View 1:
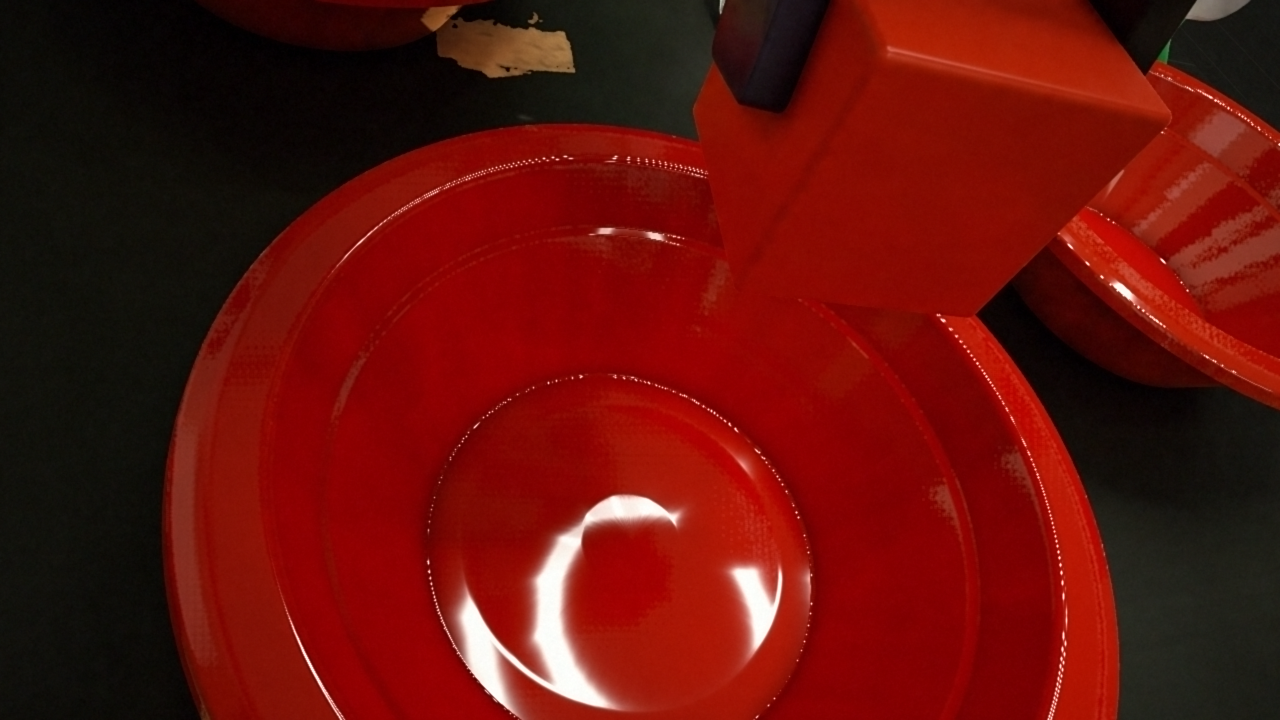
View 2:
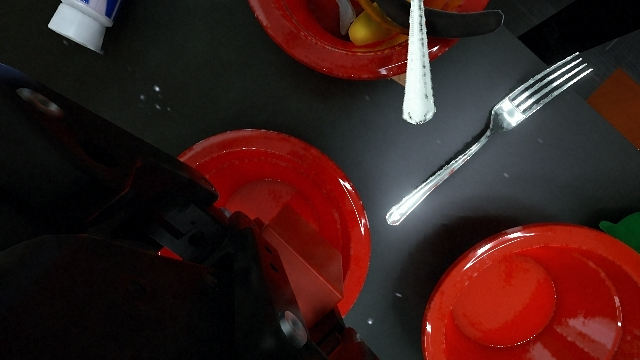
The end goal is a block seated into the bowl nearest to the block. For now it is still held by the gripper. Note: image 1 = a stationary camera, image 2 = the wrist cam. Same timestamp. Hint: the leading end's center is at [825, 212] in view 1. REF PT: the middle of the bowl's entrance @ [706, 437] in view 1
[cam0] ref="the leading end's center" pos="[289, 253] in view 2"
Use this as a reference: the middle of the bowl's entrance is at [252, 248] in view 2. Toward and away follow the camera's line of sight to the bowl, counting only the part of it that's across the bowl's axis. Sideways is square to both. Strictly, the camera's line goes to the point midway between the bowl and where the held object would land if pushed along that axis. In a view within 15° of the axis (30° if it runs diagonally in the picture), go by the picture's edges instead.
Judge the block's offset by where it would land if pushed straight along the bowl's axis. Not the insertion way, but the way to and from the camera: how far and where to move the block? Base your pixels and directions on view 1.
34.8 mm closer to the camera
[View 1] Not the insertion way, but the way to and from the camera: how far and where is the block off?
34.8 mm too far from the camera
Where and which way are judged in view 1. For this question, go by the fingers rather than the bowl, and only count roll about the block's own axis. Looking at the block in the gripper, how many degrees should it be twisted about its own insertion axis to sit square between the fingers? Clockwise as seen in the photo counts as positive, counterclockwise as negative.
3°
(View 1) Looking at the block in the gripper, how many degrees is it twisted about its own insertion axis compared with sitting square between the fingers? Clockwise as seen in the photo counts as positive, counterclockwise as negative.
-3°
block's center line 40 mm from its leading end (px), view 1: [956, 19]
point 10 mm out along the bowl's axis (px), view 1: [727, 410]
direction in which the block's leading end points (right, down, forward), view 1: [-0.30, 0.56, 0.77]
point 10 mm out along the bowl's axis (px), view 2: [248, 253]
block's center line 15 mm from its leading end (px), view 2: [284, 264]
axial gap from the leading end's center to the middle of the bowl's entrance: 31.0 mm
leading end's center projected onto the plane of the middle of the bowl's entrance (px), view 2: [297, 235]
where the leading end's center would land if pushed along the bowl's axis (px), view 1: [756, 314]
